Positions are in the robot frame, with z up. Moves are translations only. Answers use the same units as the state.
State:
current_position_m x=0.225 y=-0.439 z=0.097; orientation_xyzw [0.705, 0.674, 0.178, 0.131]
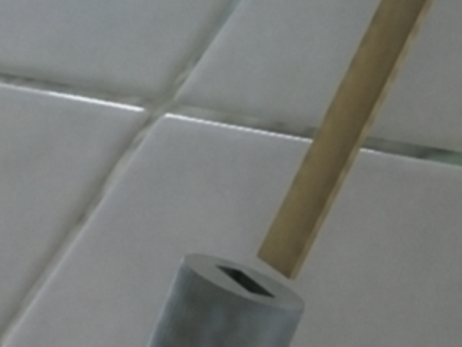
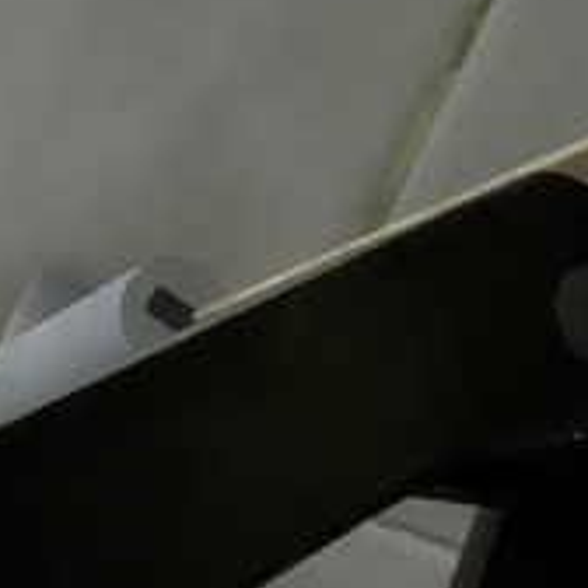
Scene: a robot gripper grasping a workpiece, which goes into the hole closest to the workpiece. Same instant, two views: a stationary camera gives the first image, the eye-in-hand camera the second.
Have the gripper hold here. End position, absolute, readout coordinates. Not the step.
x=0.225 y=-0.439 z=0.097
